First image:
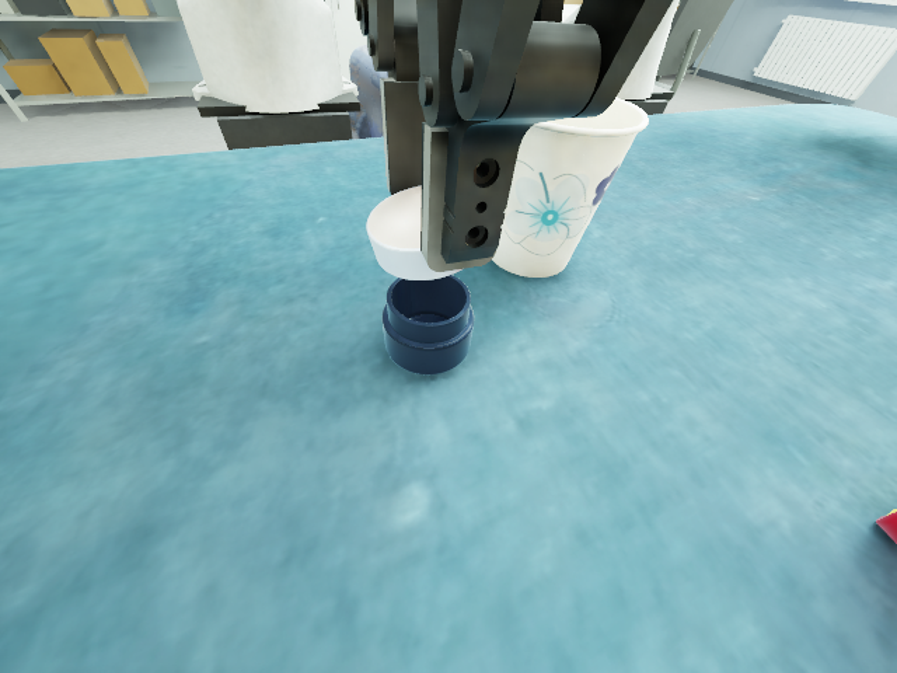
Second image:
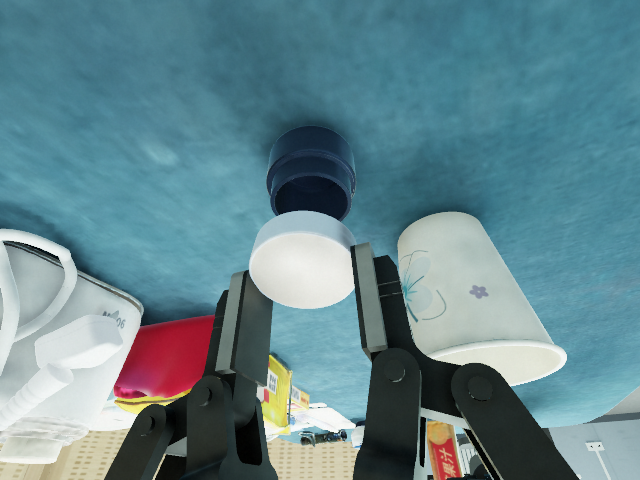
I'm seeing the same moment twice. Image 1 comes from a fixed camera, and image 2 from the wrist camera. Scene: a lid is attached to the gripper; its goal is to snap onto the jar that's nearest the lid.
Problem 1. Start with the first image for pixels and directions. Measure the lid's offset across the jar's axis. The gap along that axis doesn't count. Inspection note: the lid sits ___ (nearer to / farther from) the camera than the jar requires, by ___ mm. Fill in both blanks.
Nearer to, 1.7 mm
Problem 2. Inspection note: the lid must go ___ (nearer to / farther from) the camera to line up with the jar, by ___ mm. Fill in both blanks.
Farther from, 1.7 mm
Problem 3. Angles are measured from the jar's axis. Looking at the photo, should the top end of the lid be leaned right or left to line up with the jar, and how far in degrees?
Right, 11°
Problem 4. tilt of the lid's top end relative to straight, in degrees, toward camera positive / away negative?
+3°
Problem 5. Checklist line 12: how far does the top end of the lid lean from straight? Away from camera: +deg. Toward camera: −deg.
-3°
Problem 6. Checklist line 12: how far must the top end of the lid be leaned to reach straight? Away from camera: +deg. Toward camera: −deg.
3°
